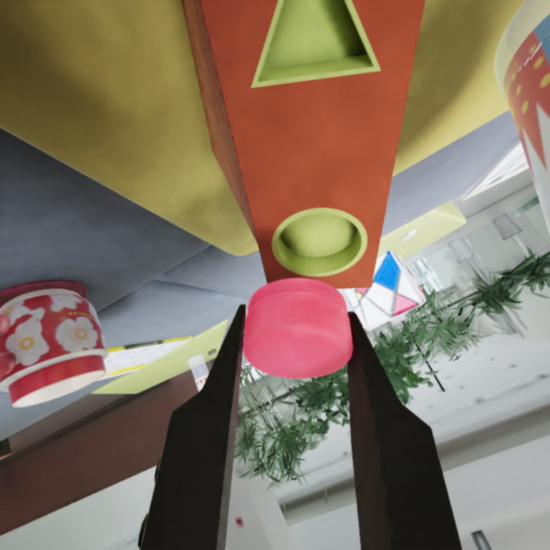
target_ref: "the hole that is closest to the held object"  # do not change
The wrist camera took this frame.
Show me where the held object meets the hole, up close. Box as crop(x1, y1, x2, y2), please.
crop(160, 130, 450, 420)
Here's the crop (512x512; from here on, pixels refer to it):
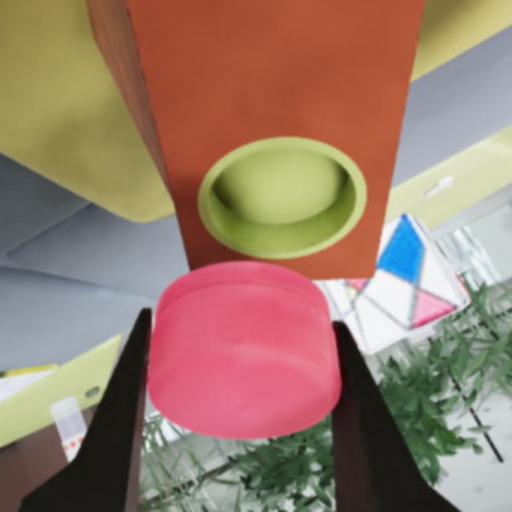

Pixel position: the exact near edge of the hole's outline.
(280, 146)

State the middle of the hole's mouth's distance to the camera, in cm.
12.8 cm

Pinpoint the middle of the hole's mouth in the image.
(280, 205)

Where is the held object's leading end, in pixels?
(241, 315)

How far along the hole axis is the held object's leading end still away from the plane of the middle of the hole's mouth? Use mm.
36.9 mm

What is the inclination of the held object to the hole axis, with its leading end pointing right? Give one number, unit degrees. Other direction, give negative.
-1

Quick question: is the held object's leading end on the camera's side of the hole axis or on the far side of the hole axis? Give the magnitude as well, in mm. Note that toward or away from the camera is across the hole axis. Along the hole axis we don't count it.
8.1 mm to the camera's side

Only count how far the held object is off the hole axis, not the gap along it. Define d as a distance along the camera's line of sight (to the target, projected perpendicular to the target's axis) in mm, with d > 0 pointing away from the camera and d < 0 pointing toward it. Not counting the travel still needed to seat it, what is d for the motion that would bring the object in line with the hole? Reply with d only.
8.1

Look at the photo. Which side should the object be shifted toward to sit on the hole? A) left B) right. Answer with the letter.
B

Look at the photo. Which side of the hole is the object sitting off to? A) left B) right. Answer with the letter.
A

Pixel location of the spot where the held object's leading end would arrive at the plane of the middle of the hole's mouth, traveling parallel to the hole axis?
(242, 181)
